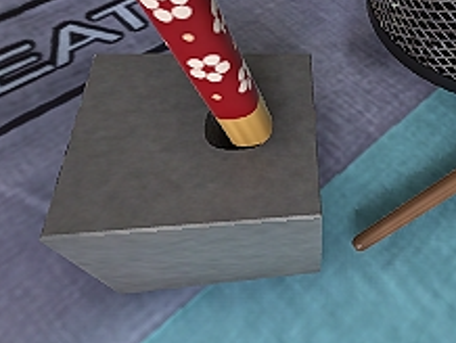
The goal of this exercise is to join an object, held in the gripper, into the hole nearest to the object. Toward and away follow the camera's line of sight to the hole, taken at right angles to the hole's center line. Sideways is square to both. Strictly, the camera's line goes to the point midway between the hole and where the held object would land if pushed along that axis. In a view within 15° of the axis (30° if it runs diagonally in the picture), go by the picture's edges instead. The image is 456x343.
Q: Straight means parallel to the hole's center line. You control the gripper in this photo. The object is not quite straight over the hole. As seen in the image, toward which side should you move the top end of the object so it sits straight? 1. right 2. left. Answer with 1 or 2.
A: 1
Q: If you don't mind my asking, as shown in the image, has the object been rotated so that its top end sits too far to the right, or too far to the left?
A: Its top end sits 11° too far to the left.
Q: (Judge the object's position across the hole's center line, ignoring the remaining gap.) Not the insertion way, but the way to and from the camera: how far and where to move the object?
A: 3.5 mm farther from the camera
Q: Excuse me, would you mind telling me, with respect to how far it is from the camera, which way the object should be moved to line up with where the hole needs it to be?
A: Farther from the camera
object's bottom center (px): (253, 131)
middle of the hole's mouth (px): (238, 123)
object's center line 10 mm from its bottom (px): (233, 97)
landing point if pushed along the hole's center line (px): (254, 136)
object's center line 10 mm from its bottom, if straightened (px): (245, 96)
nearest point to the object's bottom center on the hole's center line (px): (236, 119)
